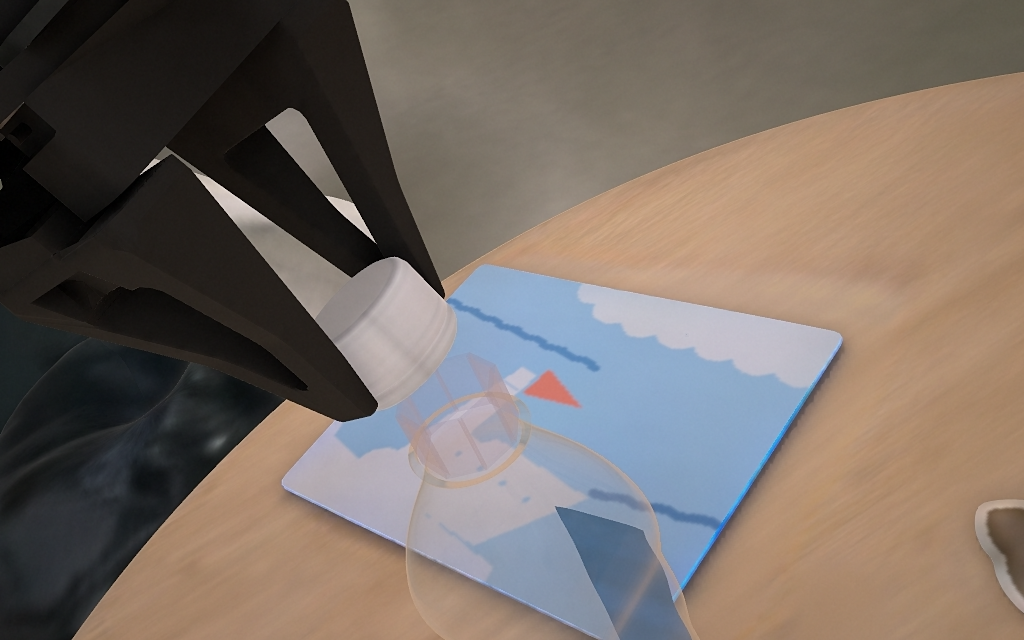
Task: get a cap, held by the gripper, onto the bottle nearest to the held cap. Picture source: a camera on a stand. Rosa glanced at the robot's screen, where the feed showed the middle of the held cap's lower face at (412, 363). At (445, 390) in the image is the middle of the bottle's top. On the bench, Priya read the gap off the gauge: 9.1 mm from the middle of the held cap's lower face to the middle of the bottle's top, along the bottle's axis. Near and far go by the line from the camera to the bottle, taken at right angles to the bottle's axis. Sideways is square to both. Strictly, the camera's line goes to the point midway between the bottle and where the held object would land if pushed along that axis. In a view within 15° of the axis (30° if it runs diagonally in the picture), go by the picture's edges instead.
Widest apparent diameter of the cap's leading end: 131 px
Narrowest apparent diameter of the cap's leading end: 46 px
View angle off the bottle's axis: 54°
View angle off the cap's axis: 69°
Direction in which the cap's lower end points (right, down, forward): [0.64, 0.66, 0.39]
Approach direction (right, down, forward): [0.34, 0.75, 0.56]
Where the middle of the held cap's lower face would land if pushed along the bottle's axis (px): (426, 390)
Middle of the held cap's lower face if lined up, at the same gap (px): (430, 363)
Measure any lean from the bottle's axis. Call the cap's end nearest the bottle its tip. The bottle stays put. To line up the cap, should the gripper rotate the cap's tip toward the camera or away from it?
Rotate the tip 12° away from the camera.
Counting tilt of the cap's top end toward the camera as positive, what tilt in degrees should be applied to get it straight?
12°
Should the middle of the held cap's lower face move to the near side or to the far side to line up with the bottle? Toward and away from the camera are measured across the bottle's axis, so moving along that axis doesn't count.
Near side
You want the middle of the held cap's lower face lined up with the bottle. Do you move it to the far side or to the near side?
Near side
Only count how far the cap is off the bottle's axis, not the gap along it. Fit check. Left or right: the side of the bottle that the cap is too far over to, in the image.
Left
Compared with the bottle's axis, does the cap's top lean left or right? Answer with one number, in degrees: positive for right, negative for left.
-17
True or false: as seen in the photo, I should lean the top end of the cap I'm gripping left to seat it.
False
